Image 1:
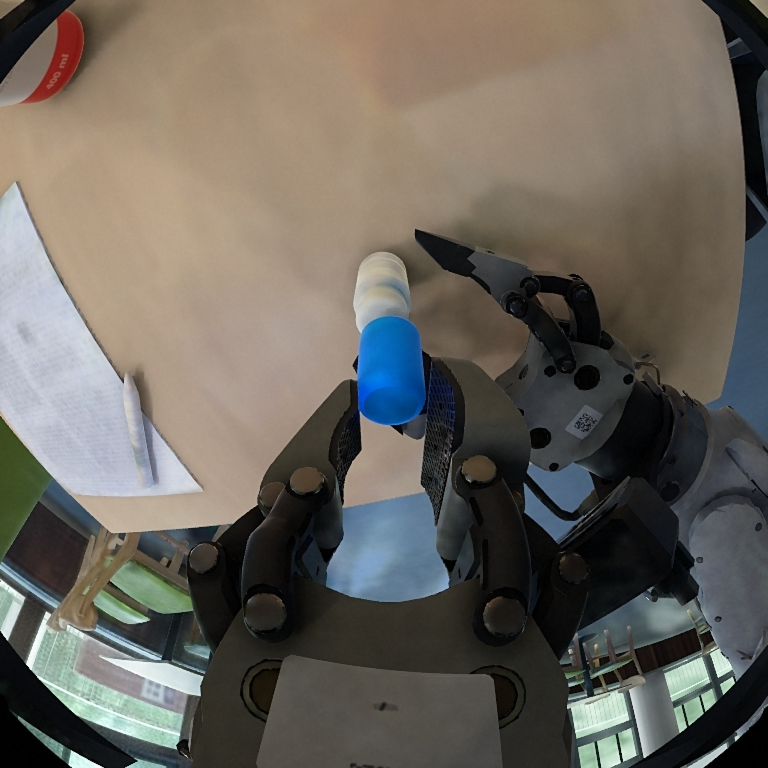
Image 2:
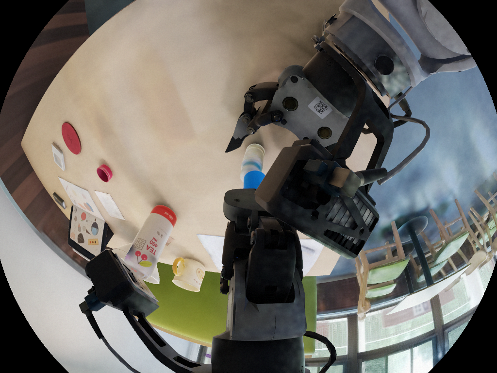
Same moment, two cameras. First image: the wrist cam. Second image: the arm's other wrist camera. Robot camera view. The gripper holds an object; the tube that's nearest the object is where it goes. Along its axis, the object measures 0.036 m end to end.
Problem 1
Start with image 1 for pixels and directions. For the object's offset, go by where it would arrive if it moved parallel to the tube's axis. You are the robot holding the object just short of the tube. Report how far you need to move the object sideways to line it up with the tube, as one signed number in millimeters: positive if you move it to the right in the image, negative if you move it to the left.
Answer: -3 mm

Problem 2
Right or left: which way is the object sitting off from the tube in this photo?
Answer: right

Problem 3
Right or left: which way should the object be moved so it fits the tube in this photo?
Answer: left

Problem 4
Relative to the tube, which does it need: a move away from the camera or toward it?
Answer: toward

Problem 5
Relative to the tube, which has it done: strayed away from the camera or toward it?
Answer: away

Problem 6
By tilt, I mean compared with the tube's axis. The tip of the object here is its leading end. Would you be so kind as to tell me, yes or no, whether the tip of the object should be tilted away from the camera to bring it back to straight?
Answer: Yes

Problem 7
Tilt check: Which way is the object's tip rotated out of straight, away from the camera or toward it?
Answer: The tip is rotated 8° toward the camera.

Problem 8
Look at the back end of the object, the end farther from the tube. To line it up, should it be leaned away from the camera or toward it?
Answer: Toward it
